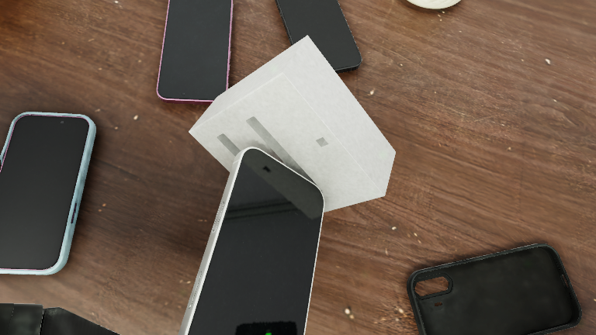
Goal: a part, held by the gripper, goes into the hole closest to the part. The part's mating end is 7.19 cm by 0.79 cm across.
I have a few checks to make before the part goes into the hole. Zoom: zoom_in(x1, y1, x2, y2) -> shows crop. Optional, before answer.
zoom_in(80, 25, 390, 335)
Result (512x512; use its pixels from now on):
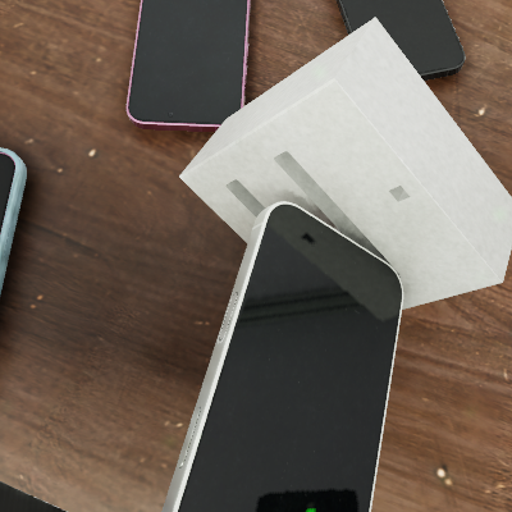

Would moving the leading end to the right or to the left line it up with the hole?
left

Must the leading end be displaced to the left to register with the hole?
yes

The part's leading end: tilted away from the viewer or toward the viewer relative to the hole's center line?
toward

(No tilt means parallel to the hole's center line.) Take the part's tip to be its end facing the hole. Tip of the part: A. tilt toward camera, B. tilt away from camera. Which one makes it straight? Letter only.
B

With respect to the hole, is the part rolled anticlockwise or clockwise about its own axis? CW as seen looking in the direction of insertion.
anticlockwise

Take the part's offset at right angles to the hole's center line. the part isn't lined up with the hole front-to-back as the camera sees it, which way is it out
back, away from the camera

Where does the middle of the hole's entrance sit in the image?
(339, 219)

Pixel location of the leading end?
(339, 237)

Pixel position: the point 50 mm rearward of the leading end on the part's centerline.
(313, 352)

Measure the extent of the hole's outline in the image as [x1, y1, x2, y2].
[272, 150, 400, 279]

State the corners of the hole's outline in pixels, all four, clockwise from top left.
(272, 158), (286, 150), (400, 275), (385, 279)

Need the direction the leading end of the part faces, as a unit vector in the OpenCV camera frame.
[0.17, -0.82, 0.55]

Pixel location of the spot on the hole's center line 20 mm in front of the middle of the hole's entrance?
(321, 253)

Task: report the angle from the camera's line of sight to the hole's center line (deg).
49 deg

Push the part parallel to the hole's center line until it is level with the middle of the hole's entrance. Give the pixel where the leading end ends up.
(345, 225)

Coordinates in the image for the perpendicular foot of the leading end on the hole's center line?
(333, 231)

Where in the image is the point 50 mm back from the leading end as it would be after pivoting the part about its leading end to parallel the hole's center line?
(290, 335)
